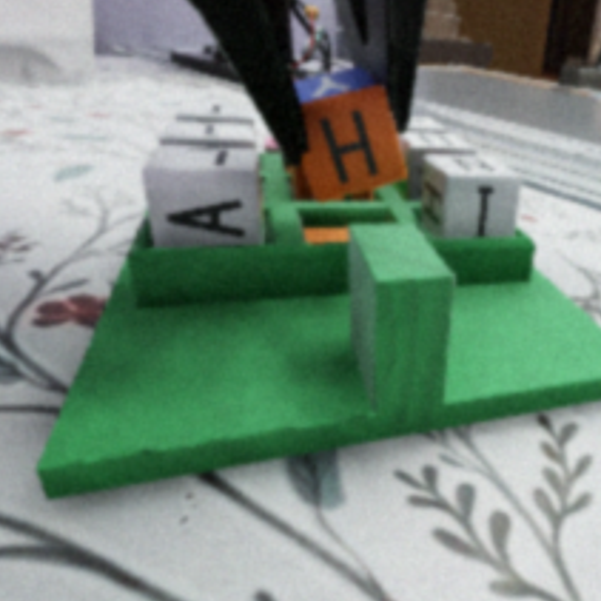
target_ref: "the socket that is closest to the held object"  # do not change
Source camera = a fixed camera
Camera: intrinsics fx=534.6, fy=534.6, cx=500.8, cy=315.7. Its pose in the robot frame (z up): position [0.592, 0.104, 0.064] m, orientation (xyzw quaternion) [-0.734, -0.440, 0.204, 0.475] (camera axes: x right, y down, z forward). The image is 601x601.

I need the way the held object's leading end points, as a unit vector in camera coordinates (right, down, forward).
[0.13, 0.76, 0.63]

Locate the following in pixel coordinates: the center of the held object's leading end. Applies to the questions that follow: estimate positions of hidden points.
x=357, y=176

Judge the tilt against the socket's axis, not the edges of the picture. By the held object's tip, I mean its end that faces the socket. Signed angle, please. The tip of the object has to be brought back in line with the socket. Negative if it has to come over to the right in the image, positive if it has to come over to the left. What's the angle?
16.3°

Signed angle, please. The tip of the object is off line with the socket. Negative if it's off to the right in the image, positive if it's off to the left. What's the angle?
-16.3°

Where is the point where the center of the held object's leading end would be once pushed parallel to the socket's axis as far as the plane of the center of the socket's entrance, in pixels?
x=357, y=229

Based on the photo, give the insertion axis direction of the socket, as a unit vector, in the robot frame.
[0.00, 0.00, -1.00]

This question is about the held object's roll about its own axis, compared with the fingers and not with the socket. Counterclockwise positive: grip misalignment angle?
-7.9°

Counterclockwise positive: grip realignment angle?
+7.9°

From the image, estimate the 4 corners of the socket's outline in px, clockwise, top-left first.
x=295, y=208, x=388, y=207, x=410, y=238, x=304, y=242

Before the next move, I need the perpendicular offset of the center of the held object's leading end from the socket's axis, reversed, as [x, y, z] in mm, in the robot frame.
[-4.5, -0.1, 0.0]

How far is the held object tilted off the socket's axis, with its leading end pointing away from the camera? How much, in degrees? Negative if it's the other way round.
+8.4

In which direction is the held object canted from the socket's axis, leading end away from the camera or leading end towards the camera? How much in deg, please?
8.4° away

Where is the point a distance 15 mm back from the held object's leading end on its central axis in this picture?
x=335, y=109

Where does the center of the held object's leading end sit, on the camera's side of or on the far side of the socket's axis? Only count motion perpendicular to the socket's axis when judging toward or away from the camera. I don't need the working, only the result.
Camera's side

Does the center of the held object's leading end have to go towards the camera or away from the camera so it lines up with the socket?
Away

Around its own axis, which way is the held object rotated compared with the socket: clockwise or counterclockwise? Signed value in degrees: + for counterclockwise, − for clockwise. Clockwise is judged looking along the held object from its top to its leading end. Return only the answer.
-2.1

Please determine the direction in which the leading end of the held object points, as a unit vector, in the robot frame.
[-0.04, 0.31, -0.95]

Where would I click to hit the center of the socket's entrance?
x=350, y=223
